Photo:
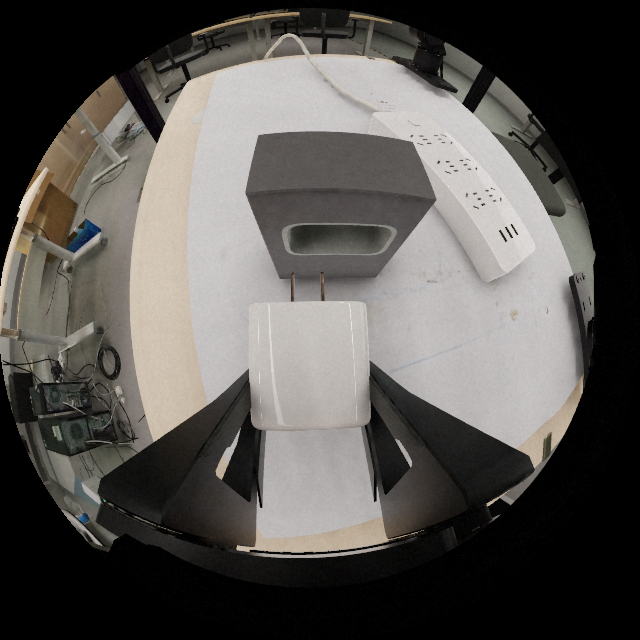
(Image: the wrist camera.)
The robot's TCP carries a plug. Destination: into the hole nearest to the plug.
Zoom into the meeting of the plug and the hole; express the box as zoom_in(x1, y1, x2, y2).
zoom_in(140, 140, 500, 500)
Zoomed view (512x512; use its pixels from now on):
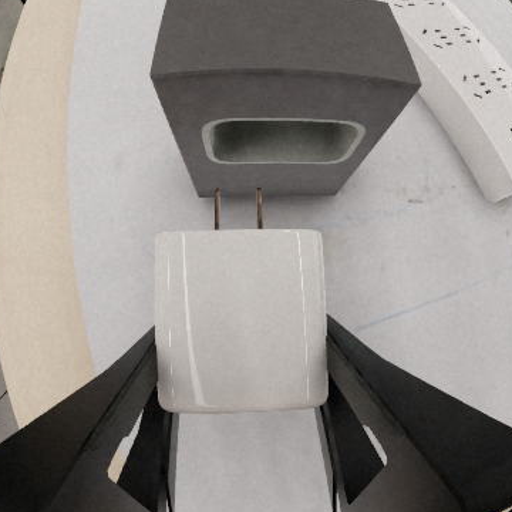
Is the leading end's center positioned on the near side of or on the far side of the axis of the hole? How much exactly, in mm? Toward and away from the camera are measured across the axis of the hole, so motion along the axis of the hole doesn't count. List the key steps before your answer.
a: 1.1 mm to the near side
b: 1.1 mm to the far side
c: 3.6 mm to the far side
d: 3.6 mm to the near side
Leading end at [237, 188], hole at [282, 143]
Gap along the axis ≈ 17.8 mm
Pushed straight in, it lands at [237, 140]
Its miss has a component of 5.2 px to the near side
Scale that way ≈ 1.43 px/mm
Offset = 5.2 / 1.43 = 3.6 mm
So: d
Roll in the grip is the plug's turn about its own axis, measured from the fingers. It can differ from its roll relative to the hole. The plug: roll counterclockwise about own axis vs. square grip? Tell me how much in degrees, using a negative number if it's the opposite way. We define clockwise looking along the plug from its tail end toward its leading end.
-1
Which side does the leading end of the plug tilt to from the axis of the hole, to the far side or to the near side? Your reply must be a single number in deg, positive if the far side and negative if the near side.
1
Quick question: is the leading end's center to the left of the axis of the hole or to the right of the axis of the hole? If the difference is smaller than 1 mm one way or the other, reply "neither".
Left
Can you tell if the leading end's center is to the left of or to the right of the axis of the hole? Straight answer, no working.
Left
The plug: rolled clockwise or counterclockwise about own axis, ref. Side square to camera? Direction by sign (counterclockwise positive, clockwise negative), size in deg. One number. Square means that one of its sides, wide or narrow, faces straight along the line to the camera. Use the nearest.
-1
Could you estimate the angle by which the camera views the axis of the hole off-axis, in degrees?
61
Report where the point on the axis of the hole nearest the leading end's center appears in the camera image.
[286, 190]
